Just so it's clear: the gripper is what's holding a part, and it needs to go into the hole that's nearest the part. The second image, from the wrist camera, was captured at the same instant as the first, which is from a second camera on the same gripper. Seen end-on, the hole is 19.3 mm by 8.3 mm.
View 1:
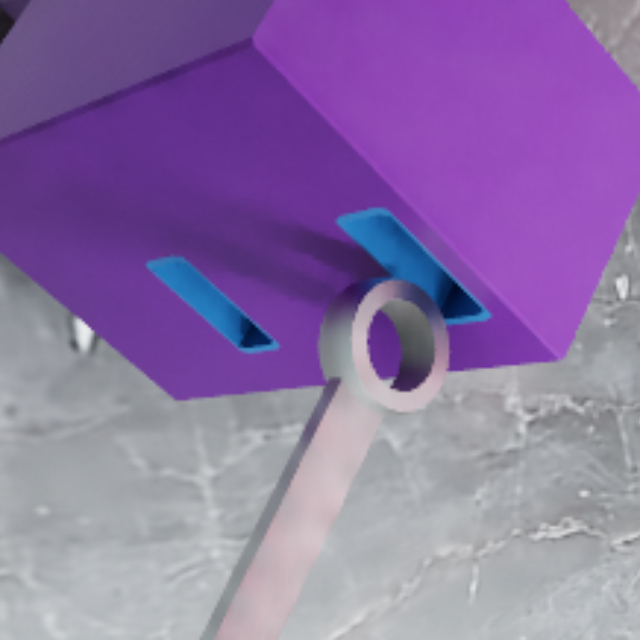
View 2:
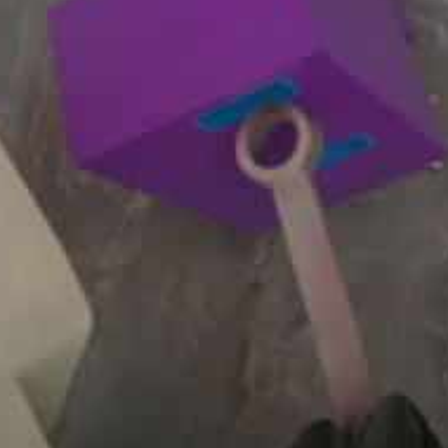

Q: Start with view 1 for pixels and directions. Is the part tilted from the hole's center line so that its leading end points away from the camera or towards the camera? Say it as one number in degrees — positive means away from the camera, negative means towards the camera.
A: 0
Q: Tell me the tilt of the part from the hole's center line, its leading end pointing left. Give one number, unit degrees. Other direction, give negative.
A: +1
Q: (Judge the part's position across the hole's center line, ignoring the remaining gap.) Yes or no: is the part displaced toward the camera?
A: No
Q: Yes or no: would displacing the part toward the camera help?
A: Yes
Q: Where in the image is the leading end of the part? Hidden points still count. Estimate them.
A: [411, 292]
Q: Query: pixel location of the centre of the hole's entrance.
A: [414, 268]
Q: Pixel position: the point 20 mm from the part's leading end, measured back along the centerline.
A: [347, 426]
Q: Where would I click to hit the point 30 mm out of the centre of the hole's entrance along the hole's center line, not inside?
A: [310, 473]
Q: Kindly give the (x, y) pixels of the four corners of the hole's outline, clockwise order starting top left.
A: [340, 223], [387, 212], [486, 313], [438, 320]
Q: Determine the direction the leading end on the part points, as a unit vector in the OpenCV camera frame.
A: [0.43, -0.83, 0.37]
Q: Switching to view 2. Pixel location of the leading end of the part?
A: [267, 106]
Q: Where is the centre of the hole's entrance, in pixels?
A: [246, 105]
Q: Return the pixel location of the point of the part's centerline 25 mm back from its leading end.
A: [303, 222]
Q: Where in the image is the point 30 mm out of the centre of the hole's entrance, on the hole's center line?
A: [286, 249]
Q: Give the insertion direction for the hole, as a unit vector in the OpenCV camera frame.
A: [-0.24, -0.82, 0.52]
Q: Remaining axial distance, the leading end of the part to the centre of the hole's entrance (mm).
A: 1 mm
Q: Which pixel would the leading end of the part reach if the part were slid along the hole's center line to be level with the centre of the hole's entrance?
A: [266, 103]
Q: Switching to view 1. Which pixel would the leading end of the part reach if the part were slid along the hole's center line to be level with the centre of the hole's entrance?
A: [413, 287]
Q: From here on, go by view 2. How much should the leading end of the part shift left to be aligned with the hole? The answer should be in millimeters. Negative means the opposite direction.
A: +4
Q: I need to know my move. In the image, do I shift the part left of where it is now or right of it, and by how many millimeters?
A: Left of it, 4 mm
